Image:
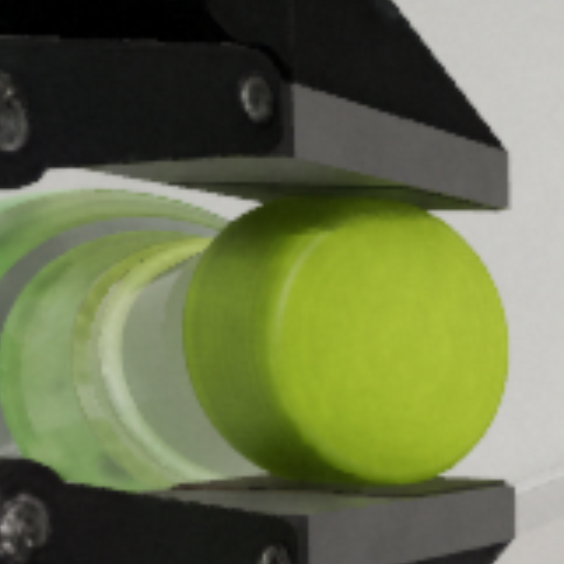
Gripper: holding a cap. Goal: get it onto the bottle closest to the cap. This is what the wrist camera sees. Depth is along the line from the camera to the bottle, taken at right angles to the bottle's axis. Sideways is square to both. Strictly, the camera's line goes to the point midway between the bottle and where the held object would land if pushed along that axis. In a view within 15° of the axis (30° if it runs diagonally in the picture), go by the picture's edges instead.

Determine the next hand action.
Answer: Swing the cap's back end 15° toward the top of the picture and 6° nearer to the camera, pivoting on its leading end. Then slide it straight on.
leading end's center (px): (322, 342)
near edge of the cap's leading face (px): (196, 399)
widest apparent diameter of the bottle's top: 261 px
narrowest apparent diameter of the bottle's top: 220 px
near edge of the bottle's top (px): (180, 395)
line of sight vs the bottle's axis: 27°
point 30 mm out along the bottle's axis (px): (438, 289)
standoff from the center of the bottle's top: 6 mm
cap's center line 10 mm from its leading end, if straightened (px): (369, 323)
